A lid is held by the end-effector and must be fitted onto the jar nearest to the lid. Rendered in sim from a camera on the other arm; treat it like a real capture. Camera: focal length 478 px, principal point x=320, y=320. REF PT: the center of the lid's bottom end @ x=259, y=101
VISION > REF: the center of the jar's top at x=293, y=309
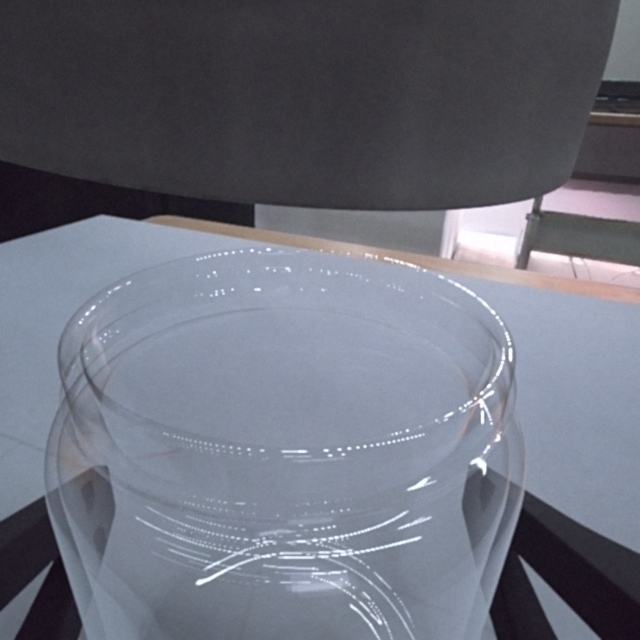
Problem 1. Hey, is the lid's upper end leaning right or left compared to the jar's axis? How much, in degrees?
Right, 5°
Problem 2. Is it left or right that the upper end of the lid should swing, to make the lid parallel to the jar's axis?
Left
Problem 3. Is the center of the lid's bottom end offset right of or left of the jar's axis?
Left
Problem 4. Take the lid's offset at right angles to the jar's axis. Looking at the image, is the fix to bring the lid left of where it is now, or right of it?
The fix is to bring it right.
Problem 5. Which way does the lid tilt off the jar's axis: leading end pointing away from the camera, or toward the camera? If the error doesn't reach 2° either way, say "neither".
Away
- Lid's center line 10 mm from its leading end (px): x=264, y=19
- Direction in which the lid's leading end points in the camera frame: [-0.14, 0.83, 0.53]
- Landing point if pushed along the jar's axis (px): x=262, y=309
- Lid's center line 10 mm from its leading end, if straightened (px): x=257, y=19
